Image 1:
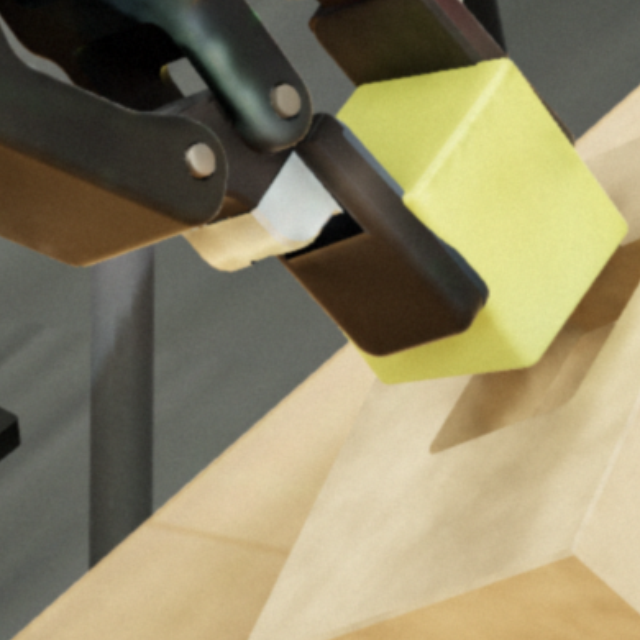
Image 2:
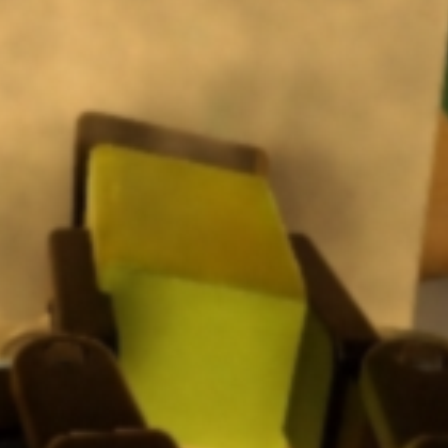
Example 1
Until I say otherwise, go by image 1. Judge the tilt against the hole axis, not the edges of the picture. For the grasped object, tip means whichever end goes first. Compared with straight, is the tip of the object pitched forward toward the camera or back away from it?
The tip is pitched back away from the camera.

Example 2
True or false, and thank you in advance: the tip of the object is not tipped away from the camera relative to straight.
False

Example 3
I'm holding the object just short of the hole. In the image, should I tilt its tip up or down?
Up

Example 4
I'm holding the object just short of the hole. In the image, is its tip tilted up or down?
Down

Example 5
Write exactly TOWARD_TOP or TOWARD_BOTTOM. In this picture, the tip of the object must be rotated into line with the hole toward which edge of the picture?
TOWARD_TOP
